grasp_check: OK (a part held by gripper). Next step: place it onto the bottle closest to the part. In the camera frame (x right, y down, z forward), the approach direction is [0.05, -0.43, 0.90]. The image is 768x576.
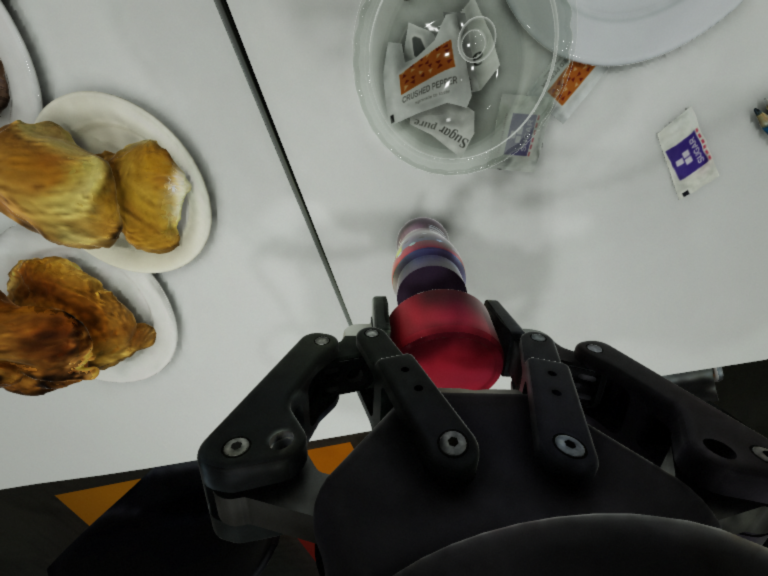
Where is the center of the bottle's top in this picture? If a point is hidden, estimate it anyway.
(431, 297)
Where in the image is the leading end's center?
(437, 329)
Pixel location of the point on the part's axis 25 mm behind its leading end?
(443, 368)
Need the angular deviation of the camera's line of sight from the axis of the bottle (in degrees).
28 degrees
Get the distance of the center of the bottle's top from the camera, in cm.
19.4 cm
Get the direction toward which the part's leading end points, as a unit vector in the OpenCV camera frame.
[0.01, -0.59, 0.80]
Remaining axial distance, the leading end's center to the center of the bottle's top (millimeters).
34.6 mm
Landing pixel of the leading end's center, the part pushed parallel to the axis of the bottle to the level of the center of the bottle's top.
(431, 297)
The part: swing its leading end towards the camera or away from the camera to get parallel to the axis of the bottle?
Away
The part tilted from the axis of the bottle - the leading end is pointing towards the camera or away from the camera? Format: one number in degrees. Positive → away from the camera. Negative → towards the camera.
-11
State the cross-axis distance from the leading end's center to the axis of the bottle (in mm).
0.4 mm
